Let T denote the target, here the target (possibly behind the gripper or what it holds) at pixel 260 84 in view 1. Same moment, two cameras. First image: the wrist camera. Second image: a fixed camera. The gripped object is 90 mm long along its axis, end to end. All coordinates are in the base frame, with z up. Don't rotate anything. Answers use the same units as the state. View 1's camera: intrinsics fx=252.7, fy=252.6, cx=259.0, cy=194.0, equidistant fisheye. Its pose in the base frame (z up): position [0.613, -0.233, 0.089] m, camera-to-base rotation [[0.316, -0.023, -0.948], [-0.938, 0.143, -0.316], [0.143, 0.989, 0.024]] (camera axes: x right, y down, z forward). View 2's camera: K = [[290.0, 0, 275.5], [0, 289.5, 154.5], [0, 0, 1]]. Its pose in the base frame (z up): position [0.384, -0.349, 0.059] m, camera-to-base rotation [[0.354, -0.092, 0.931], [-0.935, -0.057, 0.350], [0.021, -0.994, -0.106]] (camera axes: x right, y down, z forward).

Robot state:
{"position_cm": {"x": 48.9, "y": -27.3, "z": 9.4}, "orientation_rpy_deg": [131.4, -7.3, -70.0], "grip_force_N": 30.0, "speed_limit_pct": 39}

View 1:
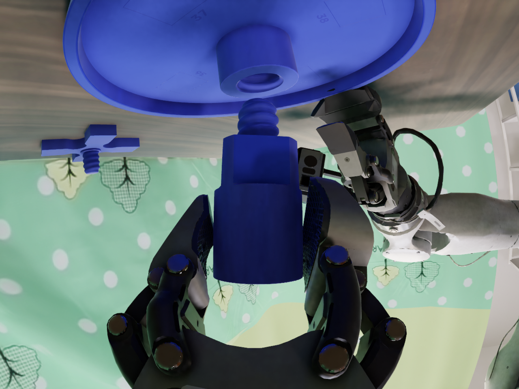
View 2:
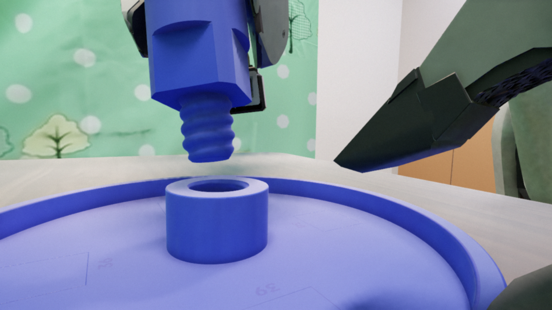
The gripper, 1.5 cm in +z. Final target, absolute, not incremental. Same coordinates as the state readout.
{"x": 48.9, "y": -27.3, "z": 10.9}
